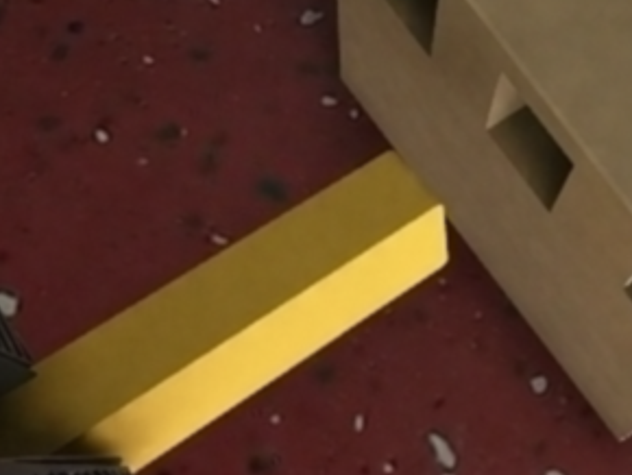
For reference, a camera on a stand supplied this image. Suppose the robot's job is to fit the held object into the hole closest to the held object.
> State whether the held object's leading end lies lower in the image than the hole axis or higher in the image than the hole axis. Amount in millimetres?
0.7 mm higher
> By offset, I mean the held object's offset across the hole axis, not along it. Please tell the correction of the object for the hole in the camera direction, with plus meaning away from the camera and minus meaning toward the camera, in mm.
+1.6 mm
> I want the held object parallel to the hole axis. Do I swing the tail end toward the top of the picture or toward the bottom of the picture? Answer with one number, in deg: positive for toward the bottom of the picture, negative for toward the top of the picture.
1
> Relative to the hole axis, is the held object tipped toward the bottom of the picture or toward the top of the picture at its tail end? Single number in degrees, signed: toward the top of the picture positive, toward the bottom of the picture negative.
1
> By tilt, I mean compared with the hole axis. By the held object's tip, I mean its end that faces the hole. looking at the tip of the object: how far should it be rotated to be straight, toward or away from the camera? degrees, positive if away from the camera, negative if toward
-3°
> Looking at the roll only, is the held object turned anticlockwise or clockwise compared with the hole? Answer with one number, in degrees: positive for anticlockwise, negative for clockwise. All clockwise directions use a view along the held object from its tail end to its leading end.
13
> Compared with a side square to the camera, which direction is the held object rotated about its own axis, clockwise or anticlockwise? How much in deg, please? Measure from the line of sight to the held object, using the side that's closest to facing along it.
26° anticlockwise
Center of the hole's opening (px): (526, 146)
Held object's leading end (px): (422, 207)
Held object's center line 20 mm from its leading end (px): (260, 310)
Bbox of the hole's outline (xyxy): [485, 70, 574, 213]
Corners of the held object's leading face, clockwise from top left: (394, 147), (442, 202), (448, 262), (403, 211)
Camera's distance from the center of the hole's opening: 14.5 cm
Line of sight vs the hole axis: 73°
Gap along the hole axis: 14.4 mm
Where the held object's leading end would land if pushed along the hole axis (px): (526, 138)
